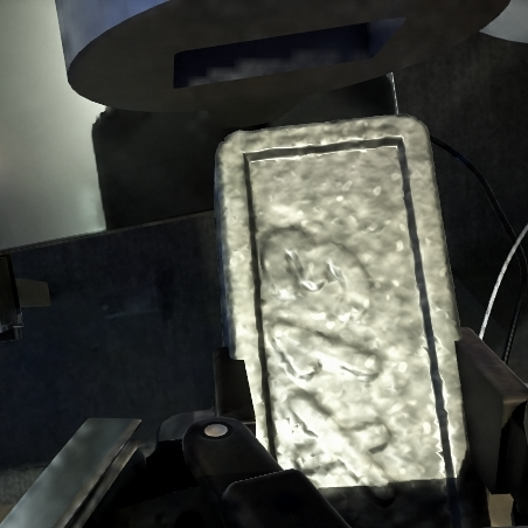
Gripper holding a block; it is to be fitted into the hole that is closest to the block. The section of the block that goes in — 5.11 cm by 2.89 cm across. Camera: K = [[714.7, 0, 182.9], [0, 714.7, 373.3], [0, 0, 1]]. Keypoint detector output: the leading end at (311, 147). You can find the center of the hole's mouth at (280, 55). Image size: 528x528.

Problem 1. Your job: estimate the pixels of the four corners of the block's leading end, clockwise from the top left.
(225, 125), (414, 107), (386, 166), (224, 181)
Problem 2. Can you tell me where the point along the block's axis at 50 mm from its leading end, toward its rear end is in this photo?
(334, 338)
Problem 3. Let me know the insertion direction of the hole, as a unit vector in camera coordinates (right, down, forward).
[-0.15, -0.98, -0.14]
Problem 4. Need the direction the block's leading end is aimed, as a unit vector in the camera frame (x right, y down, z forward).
[-0.07, -0.98, 0.20]
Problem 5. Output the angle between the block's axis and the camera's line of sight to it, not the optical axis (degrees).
61.9 deg
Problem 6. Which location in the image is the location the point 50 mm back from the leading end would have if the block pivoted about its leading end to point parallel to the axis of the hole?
(334, 342)
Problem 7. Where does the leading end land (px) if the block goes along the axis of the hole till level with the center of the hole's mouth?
(300, 51)
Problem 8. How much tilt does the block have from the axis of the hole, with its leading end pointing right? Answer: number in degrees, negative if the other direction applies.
0.2
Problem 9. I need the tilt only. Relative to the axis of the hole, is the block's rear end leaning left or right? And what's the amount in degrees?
Left, 0.2 deg
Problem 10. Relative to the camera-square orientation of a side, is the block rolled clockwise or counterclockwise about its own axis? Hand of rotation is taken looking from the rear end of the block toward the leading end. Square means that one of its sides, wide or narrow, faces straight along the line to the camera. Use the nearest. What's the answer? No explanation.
Clockwise
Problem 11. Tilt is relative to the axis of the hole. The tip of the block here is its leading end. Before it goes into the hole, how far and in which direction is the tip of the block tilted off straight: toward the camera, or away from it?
20.1° away from the camera
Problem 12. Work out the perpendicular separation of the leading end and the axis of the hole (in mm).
4.9 mm
